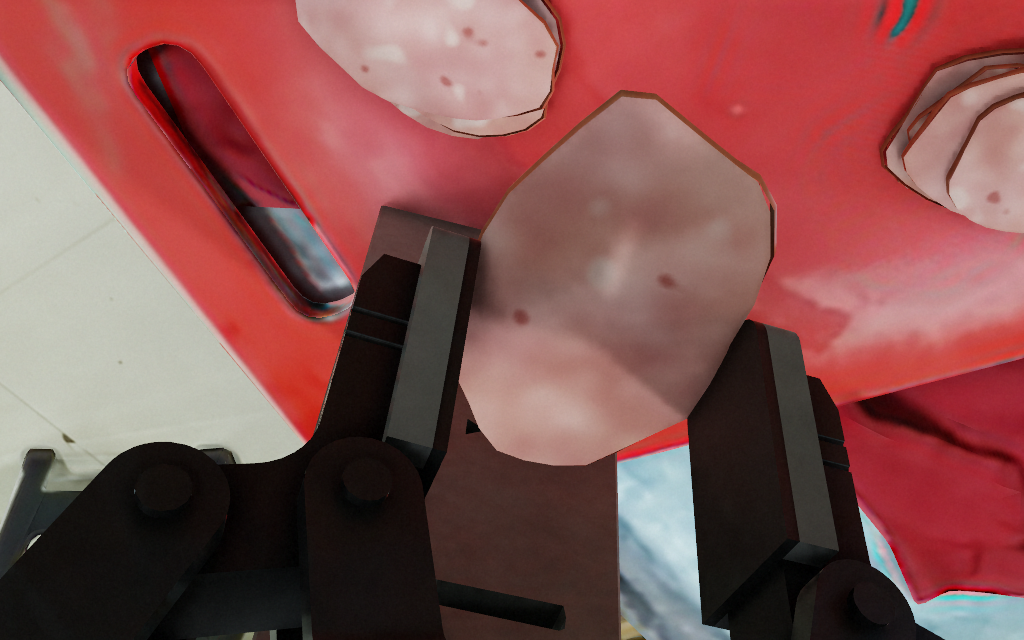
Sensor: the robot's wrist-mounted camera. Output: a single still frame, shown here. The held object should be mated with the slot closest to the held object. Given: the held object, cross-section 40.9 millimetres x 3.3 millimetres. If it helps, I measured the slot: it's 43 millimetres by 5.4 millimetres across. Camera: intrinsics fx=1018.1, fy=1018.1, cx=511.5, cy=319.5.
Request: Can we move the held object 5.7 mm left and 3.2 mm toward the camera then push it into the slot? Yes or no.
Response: No. Twist the held object 3 deg clockwise, as seen from its back end. Then make that move, and slide it straight in.

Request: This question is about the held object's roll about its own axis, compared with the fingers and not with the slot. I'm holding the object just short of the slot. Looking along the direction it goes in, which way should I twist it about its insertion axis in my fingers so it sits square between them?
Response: Clockwise

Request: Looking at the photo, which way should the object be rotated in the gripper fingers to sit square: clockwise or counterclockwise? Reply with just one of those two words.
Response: clockwise
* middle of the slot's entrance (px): (451, 595)
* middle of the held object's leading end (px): (539, 460)
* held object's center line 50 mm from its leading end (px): (643, 201)
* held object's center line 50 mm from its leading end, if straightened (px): (642, 205)
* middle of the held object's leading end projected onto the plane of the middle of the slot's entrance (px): (485, 593)
